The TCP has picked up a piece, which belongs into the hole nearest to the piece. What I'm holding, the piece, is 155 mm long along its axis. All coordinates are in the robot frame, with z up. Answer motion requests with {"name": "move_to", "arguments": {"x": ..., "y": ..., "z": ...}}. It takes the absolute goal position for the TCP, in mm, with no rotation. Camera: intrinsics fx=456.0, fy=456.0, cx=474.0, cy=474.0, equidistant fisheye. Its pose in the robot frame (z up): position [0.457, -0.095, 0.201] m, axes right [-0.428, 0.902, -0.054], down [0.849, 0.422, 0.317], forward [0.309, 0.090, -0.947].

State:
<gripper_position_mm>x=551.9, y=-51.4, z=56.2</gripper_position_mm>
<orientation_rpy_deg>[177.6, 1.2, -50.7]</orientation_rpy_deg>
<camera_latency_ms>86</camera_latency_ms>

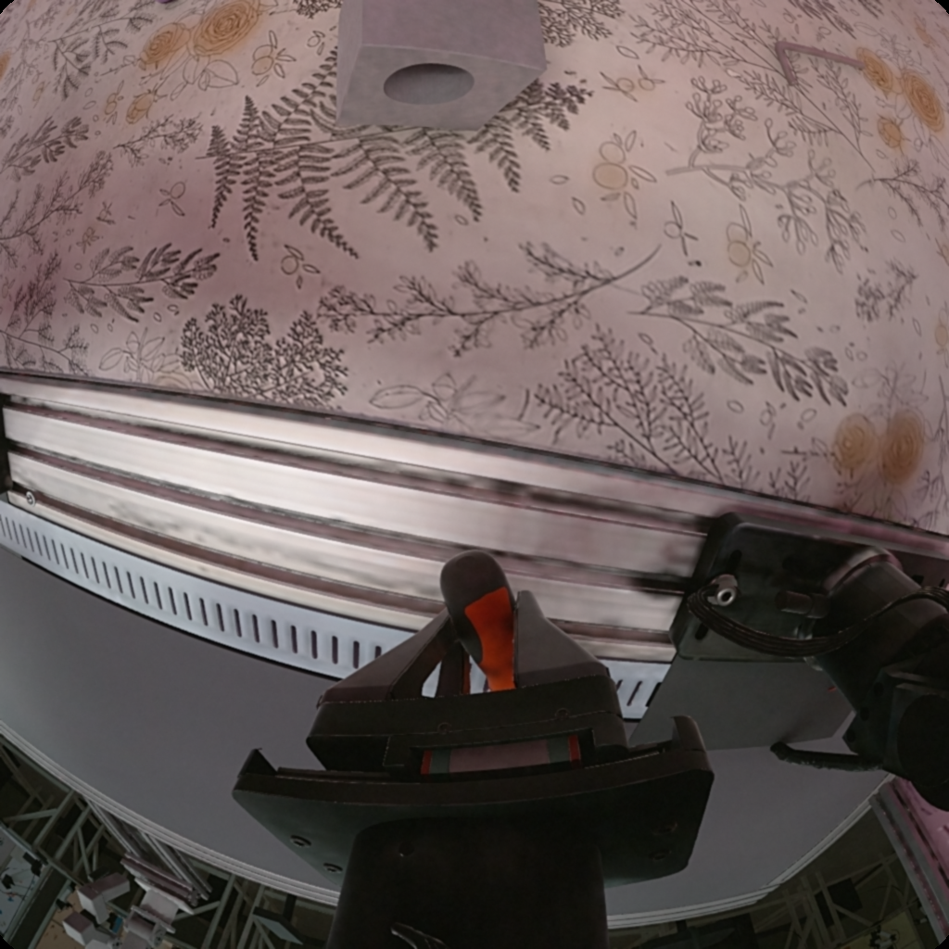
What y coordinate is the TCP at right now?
-51.4

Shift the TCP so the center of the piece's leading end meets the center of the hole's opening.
{"name": "move_to", "arguments": {"x": 422.4, "y": -124.2, "z": 57.0}}
